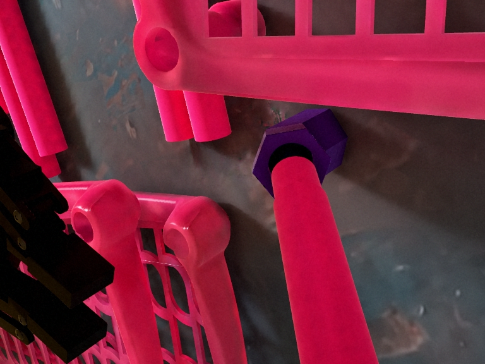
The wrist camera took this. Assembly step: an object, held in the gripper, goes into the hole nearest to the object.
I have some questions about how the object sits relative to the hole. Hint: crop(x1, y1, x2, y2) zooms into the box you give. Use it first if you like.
crop(230, 110, 400, 280)
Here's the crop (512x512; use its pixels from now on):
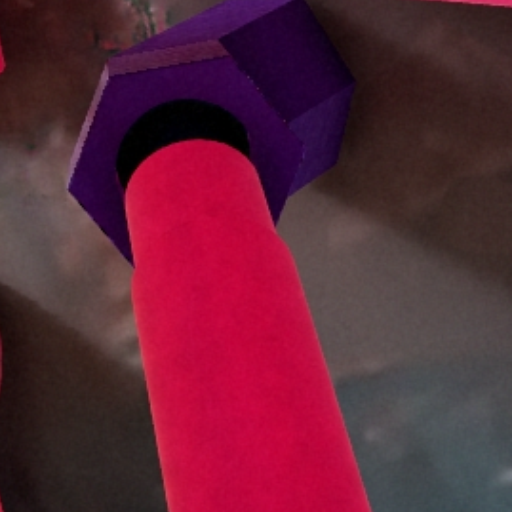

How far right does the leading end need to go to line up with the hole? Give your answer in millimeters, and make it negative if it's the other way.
-0.6

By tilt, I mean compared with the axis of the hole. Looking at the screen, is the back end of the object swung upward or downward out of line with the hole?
downward

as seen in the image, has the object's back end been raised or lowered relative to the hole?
it's been lowered.

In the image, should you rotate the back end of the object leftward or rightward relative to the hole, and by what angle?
Leftward, 5.4°

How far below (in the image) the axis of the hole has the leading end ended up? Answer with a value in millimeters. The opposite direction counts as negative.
3.0

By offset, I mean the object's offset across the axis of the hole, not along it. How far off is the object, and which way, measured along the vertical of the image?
3.0 mm toward the bottom
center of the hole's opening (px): [186, 169]
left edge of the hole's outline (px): [115, 169]
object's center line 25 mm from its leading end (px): [213, 285]
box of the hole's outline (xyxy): [115, 98, 257, 239]
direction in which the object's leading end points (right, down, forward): [-0.06, -0.58, 0.82]

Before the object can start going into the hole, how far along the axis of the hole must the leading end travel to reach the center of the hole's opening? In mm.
Unclear from nearly end-on: roughly 0 to 28 mm. A side view would help.
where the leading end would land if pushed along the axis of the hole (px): [189, 187]
